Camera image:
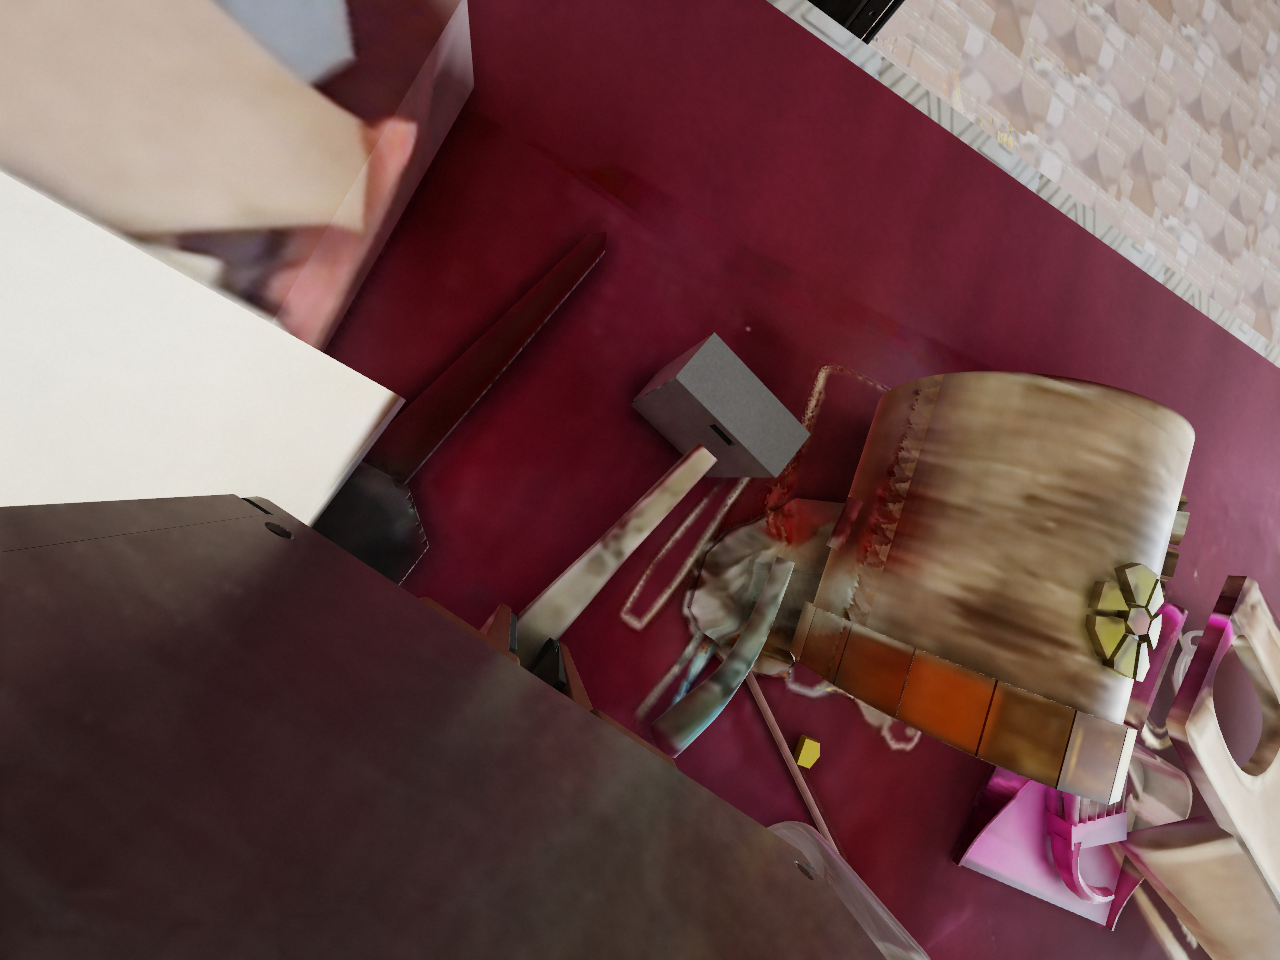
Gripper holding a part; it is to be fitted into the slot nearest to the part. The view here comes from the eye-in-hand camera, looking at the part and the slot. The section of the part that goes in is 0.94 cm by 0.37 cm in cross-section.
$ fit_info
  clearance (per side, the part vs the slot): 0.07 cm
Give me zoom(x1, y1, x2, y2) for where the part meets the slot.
zoom(650, 390, 780, 520)
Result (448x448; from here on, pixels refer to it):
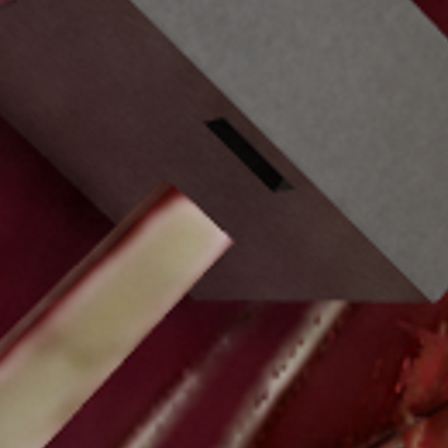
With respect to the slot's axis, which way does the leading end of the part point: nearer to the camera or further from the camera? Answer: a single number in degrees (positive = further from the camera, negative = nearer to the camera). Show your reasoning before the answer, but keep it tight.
If it were straight, the part would be seen about 72° from end-on
It's seen about 86° from end-on
Its back end leans 86 - 72 = 14° further from the camera, so its leading end points nearer to the camera
Answer: -14
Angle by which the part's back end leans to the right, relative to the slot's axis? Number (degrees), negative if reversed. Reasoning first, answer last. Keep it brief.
Leading end at [198, 209]
20 mm back along its center line: [63, 352]
If it were straight, that would be at [76, 358]
The difference has a component of 14.4 px to the left
At about 9.93 px/mm, that's 14.4 / 9.93 = 1.5 mm
Its back end leans asin(1.5 / 20) = 4° that way, so its leading end points to the right
Answer: -4
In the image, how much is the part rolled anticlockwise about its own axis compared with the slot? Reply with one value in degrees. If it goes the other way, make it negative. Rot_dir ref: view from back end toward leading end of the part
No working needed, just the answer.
-1
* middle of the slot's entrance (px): [248, 155]
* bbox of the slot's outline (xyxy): [202, 117, 295, 192]
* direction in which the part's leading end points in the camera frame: [0.68, -0.73, -0.08]
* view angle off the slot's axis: 69°
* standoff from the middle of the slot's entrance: 8.5 mm
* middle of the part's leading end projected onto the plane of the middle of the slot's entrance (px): [249, 148]
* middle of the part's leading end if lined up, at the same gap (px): [198, 216]
